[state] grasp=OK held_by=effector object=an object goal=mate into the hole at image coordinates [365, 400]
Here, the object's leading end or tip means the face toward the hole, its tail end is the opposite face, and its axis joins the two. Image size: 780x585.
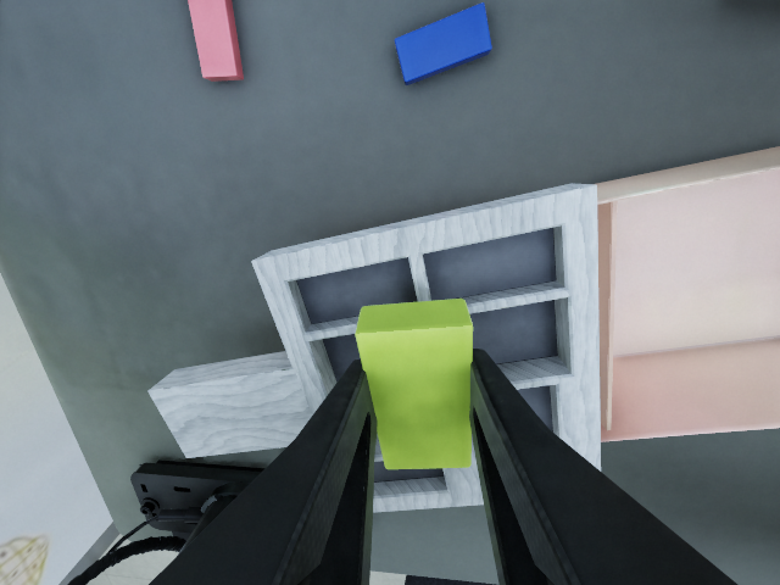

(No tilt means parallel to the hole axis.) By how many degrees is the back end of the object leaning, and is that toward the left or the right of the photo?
4°, toward the right.
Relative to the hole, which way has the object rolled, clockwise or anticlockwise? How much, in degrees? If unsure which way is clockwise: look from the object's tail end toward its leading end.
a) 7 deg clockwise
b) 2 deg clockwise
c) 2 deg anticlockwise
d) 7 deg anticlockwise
a
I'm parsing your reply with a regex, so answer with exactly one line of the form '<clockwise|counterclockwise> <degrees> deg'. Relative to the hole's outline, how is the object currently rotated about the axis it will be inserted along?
clockwise 7 deg
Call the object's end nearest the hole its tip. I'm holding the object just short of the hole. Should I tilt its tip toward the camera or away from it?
Away from the camera.
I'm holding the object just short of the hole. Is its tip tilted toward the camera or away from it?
Toward the camera.
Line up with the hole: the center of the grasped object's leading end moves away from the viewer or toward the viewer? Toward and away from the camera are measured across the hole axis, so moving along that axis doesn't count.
away
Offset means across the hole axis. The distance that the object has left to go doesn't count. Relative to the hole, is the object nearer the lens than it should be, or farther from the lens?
Nearer
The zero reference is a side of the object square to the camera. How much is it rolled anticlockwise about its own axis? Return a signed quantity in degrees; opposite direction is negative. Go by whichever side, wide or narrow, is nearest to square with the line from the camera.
2
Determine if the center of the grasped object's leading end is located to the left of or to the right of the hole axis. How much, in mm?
18.2 mm right
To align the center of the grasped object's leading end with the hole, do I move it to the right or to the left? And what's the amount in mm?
18.2 mm left
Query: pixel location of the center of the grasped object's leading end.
(419, 377)
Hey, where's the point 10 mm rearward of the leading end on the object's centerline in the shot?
(421, 402)
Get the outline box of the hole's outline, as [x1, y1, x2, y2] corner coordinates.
[306, 328, 418, 459]
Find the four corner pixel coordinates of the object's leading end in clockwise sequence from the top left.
(360, 304), (465, 296), (465, 433), (386, 436)
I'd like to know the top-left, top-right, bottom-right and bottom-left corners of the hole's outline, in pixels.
(306, 341), (386, 328), (418, 452), (348, 459)
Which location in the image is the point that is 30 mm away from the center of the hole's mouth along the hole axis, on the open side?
(350, 461)
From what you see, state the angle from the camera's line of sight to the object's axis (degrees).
46
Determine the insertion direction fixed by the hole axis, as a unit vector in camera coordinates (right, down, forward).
[0.09, -0.35, 0.93]
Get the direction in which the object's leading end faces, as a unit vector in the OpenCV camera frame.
[0.05, -0.51, 0.86]
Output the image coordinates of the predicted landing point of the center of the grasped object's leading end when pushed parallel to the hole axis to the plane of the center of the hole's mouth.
(419, 345)
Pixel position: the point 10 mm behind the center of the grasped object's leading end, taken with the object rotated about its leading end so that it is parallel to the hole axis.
(419, 398)
